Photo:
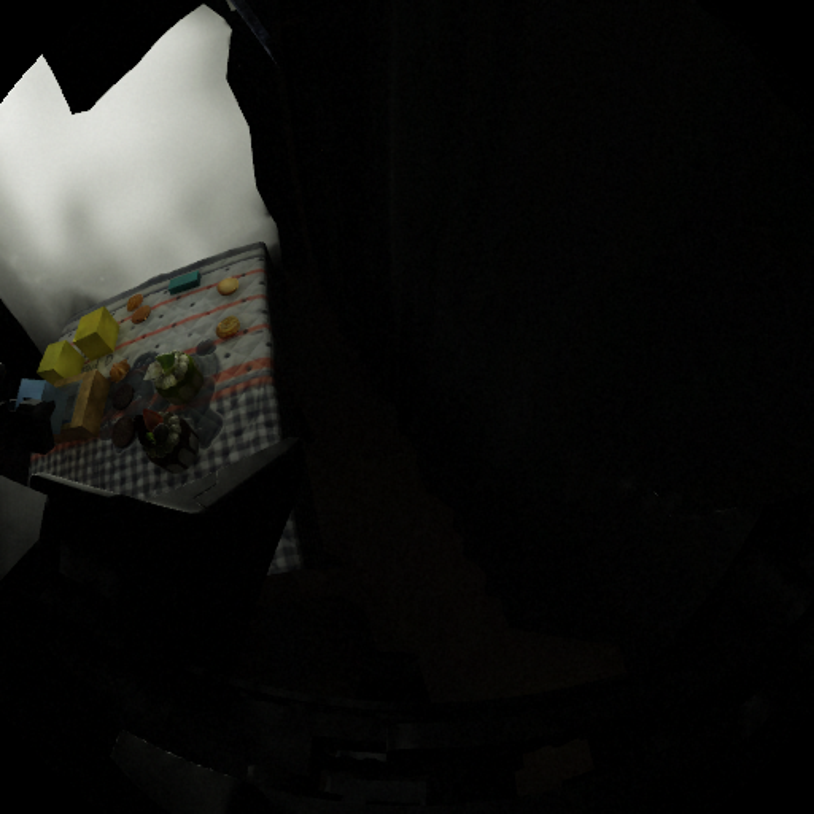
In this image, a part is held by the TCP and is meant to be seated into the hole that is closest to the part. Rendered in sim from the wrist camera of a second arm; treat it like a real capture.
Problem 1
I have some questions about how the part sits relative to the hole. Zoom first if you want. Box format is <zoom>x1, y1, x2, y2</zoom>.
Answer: <zoom>0, 330, 160, 490</zoom>
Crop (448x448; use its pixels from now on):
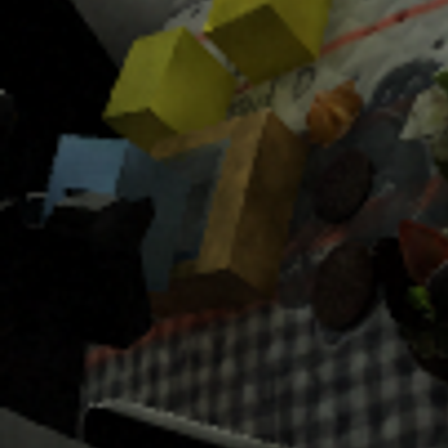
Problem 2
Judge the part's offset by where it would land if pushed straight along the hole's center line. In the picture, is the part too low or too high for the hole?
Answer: It's too low in the picture.
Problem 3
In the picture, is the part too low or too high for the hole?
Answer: It's too low in the picture.
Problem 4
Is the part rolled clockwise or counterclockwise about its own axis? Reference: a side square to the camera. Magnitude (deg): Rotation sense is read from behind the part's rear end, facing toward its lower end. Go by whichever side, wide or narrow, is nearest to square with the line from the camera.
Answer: counterclockwise, 14 degrees
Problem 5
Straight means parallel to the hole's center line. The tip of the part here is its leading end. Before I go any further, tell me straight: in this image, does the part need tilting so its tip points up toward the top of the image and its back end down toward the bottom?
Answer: No
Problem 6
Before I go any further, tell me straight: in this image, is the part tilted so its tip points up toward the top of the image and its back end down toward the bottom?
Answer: Yes
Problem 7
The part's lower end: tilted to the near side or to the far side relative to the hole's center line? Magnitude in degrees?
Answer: far side, 14 degrees
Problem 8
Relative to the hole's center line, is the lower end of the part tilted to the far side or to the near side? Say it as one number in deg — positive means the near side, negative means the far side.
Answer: -14
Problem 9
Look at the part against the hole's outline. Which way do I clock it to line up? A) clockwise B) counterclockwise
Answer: B
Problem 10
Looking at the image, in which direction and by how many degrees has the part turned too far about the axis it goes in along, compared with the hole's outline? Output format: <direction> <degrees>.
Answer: clockwise 8
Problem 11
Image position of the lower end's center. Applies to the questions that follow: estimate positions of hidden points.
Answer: [143, 233]
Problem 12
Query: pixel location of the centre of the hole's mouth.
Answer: [176, 205]
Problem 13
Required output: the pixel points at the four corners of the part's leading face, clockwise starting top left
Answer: [122, 176], [191, 181], [167, 293], [98, 283]
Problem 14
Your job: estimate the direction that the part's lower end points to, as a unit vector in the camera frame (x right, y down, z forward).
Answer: [-0.25, 0.31, 0.92]
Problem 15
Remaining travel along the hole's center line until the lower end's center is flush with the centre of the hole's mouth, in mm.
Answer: Hard to tell from this far: probably 1 to 65 mm. A closer look would settle it.
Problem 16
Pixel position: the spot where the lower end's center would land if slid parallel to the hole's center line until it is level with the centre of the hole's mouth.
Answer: [160, 245]
